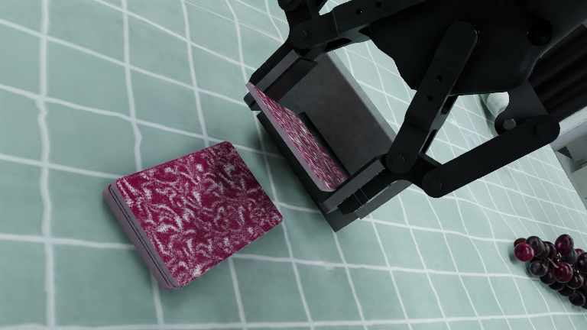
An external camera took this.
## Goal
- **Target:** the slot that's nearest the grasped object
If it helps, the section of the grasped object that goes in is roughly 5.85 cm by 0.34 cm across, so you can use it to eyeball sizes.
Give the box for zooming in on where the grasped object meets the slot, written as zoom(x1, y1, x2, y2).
zoom(220, 50, 400, 230)
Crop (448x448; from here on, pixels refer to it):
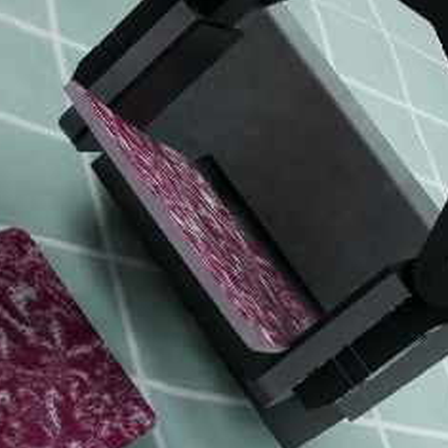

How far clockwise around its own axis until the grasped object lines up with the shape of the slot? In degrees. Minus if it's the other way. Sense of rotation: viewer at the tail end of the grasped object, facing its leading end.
+3

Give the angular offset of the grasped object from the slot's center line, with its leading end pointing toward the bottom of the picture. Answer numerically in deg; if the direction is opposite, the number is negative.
+8

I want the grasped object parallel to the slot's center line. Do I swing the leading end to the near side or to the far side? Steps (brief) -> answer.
Leading end at (254, 250)
50 mm back along its center line: (206, 230)
If it were straight, that would be at (185, 272)
The difference has a component of 31.3 px to the near side
At about 4.79 px/mm, that's 31.3 / 4.79 = 6.5 mm
Its tail end leans asin(6.5 / 50) = 7° that way, so its leading end points to the far side
Final answer: Near side
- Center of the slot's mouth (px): (272, 255)
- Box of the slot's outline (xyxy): [195, 157, 352, 356]
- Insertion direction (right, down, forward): [0.32, -0.11, 0.94]
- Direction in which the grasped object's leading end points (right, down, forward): [0.24, 0.05, 0.97]
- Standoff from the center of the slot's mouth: 12.2 mm
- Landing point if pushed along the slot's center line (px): (268, 246)
